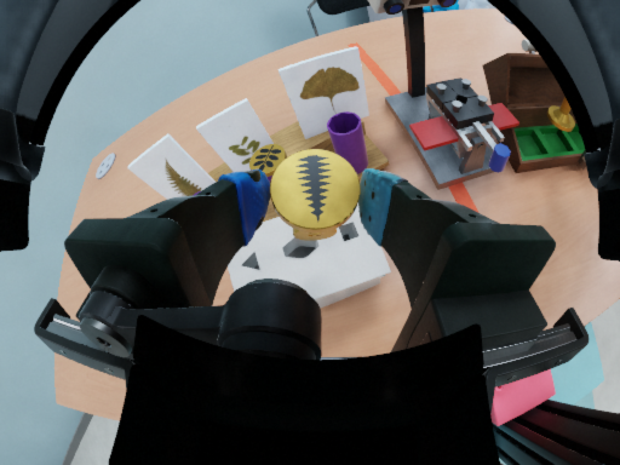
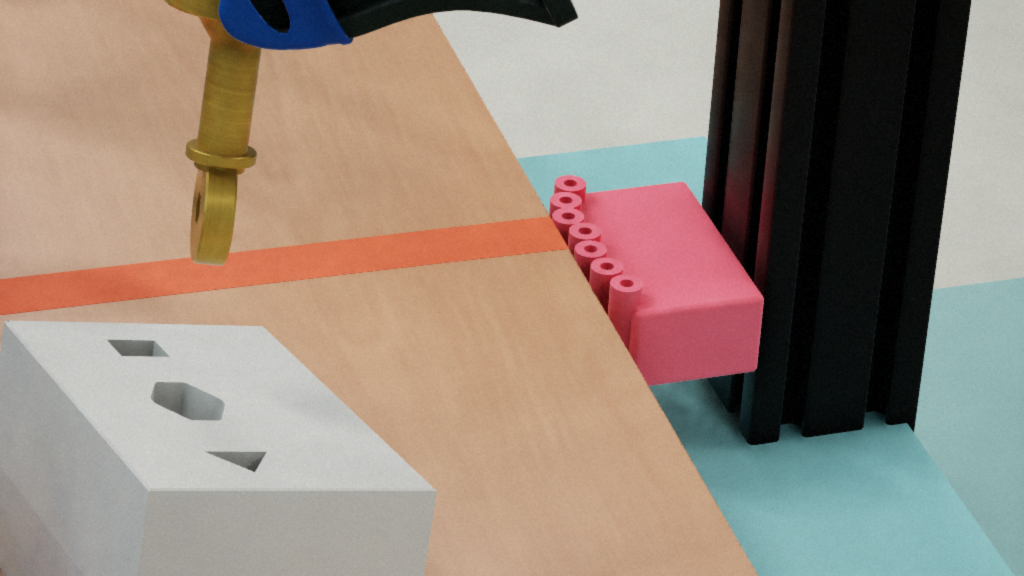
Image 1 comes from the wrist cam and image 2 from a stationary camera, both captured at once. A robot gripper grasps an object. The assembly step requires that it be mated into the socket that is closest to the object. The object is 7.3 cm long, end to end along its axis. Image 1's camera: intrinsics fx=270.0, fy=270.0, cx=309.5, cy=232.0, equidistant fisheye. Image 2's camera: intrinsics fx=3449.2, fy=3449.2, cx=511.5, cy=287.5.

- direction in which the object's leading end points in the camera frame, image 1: [0.01, 0.30, 0.95]
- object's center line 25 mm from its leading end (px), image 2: (219, 168)
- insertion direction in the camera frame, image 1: [0.00, 0.30, 0.95]
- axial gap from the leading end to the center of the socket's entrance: 34 mm
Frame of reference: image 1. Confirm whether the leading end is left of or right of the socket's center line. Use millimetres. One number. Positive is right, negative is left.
+11
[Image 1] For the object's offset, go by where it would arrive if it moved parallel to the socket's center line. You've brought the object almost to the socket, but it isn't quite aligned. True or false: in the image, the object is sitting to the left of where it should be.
False
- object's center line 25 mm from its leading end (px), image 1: (314, 222)
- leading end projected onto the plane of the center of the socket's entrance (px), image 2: (189, 388)
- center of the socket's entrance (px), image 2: (187, 401)
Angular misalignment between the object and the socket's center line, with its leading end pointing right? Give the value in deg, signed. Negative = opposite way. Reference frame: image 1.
+1
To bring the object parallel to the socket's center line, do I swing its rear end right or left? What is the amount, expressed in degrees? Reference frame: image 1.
1° right
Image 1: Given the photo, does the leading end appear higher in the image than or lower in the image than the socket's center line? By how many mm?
0 mm
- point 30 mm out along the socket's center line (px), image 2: (203, 289)
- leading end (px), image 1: (314, 234)
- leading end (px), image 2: (206, 262)
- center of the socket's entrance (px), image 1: (300, 246)
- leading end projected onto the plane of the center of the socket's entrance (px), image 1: (313, 247)
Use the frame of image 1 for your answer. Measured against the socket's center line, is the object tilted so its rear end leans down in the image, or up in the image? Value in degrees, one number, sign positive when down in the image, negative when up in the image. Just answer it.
0
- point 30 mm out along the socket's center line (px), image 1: (299, 236)
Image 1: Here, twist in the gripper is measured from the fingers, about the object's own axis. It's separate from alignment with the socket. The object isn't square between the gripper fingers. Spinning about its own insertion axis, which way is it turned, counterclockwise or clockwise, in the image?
counterclockwise
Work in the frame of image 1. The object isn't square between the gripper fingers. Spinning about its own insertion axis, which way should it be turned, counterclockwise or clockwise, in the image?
clockwise
